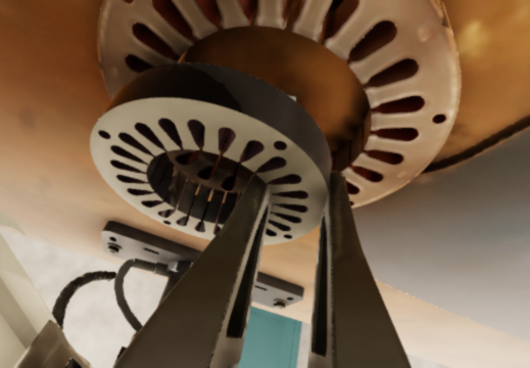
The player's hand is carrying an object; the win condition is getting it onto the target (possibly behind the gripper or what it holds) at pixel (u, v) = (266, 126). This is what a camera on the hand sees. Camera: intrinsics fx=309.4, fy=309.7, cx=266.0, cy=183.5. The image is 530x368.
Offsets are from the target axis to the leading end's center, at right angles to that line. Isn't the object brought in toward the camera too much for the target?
No
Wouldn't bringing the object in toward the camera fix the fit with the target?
Yes
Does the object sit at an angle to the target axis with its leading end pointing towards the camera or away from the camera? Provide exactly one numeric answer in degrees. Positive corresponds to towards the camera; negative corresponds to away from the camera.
0.1
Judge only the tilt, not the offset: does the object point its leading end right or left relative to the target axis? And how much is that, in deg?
1.3° left
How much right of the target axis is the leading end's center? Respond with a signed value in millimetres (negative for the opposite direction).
-12.5
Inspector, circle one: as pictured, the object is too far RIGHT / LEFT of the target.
Left
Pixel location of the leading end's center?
(222, 158)
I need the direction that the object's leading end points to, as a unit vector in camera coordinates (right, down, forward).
[0.18, -0.80, 0.57]
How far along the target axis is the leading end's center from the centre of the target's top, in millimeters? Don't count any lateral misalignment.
9.7 mm
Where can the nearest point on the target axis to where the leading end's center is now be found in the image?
(261, 143)
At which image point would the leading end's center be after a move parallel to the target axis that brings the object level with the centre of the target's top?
(228, 141)
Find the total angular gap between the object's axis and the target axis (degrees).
1.3
